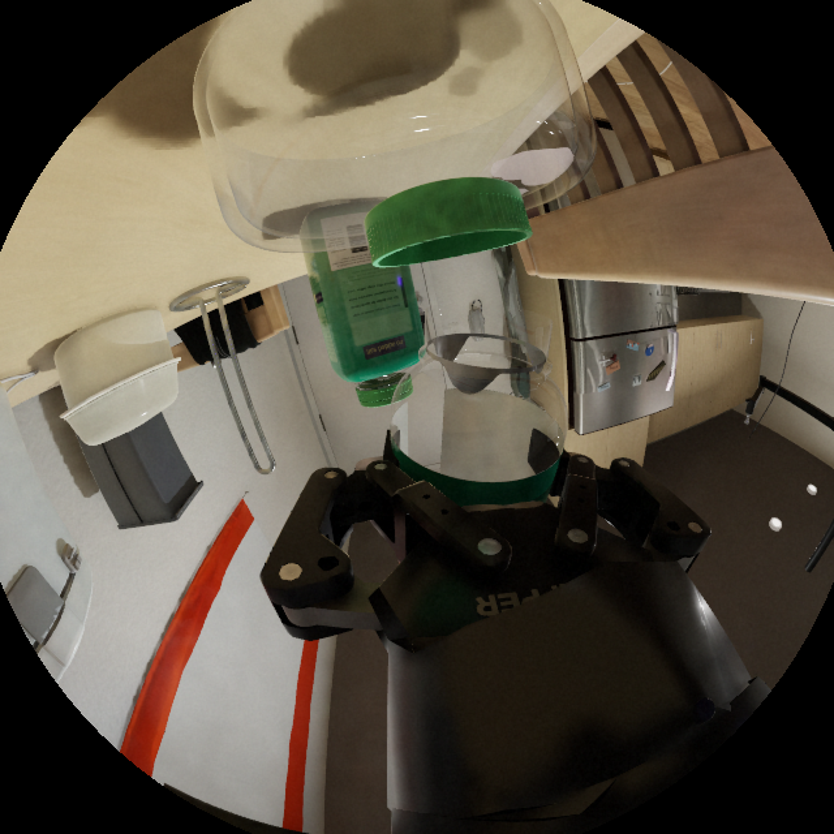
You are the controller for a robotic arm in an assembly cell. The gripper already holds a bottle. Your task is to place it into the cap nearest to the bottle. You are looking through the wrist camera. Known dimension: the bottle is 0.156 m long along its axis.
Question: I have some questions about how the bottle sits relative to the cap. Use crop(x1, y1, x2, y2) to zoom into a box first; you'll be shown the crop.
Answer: crop(320, 100, 770, 550)
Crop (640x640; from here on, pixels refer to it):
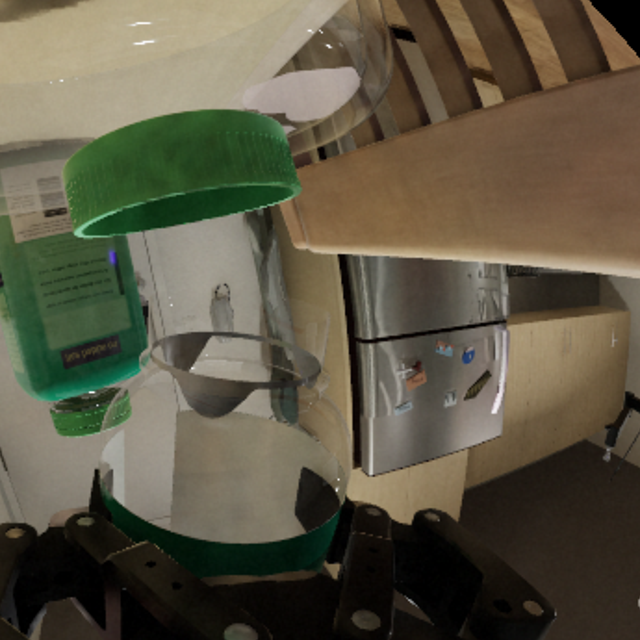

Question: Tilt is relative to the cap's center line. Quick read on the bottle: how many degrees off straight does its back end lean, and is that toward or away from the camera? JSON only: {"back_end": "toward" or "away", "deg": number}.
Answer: {"back_end": "away", "deg": 5}

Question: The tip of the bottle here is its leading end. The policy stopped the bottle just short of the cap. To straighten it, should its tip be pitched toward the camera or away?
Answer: Its tip should be pitched away from the camera.

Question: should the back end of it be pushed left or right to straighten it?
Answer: right

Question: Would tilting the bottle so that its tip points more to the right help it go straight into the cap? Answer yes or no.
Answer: no

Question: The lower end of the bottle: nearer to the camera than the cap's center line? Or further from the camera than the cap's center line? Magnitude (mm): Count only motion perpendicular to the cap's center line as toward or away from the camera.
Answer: Can't tell exactly from this view: somewhere between 2.0 mm further and 17.0 mm further. A closer look or another angle would help.
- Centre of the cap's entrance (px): (187, 209)
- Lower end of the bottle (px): (240, 302)
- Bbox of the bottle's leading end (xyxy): [149, 288, 330, 323]
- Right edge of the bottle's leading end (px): (328, 311)
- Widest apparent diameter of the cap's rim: 217 px
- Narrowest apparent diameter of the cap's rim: 30 px
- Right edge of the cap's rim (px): (293, 194)
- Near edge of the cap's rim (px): (177, 193)
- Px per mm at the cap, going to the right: 3.9
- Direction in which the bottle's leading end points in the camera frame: [0.00, -0.87, -0.49]

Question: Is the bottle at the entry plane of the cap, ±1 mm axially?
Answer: No
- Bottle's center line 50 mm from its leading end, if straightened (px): (261, 465)
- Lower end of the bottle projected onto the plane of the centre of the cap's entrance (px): (221, 206)
